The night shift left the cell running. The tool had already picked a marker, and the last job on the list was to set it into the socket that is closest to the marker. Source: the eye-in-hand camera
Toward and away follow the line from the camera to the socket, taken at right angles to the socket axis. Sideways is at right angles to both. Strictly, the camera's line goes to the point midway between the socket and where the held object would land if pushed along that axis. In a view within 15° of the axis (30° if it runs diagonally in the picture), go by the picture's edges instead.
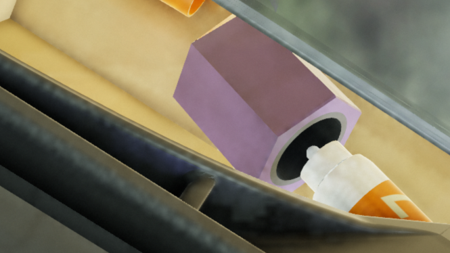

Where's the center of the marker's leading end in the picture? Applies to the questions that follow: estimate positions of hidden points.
(308, 148)
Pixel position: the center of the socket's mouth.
(309, 149)
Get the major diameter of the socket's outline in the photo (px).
83 px
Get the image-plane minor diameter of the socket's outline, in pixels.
35 px
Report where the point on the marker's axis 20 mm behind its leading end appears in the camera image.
(365, 206)
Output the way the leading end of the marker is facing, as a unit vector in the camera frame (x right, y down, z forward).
[-0.67, -0.66, 0.34]
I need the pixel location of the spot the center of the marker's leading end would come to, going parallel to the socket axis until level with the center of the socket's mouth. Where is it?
(303, 142)
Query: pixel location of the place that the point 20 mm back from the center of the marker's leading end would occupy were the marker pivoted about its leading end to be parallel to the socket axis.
(362, 205)
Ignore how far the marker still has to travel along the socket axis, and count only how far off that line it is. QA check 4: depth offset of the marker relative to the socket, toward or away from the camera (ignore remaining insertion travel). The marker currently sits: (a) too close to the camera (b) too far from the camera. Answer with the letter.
a
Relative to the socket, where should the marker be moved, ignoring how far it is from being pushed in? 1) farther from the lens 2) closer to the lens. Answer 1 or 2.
1
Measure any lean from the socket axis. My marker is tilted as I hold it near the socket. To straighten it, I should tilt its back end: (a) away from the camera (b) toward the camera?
b
